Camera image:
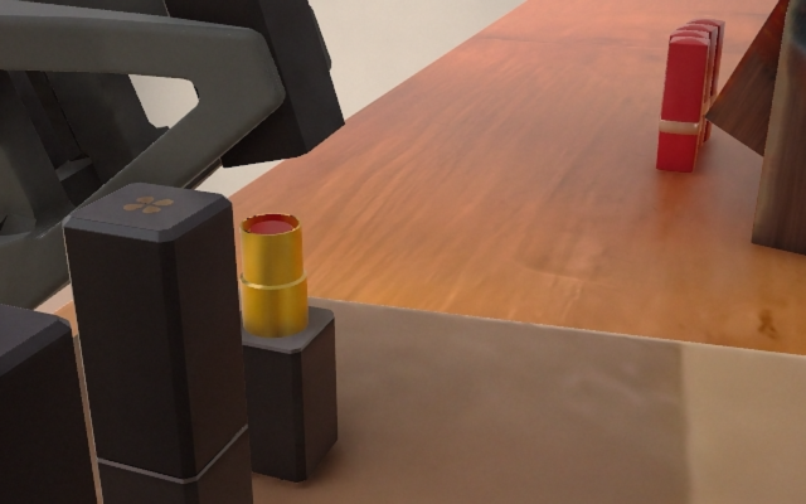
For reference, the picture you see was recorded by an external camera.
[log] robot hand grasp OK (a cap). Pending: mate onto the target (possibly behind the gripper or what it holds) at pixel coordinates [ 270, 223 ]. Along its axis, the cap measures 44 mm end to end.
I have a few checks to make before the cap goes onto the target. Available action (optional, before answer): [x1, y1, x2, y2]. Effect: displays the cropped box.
[70, 0, 470, 400]
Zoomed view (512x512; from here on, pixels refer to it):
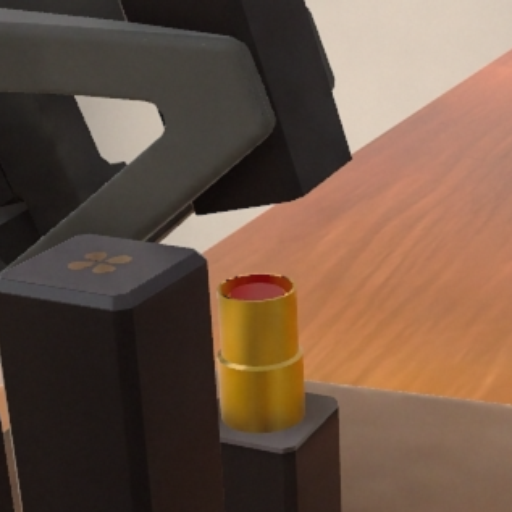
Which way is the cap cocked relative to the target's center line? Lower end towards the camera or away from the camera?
Towards
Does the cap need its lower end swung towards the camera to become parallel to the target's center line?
No
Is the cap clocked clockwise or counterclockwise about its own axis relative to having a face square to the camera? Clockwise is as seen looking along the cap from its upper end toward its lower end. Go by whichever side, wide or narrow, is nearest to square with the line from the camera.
Clockwise
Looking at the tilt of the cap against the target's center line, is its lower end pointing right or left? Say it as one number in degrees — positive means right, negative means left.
+15
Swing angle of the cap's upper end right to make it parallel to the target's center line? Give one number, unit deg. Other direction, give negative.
+15
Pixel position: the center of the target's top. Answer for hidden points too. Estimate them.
(256, 287)
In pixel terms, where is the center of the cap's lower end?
(274, 185)
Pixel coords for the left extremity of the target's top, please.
(216, 288)
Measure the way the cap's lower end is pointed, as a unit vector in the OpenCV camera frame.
[0.27, 0.90, 0.36]
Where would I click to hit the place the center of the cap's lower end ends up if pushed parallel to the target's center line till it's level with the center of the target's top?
(279, 285)
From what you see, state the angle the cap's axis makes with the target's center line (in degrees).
16
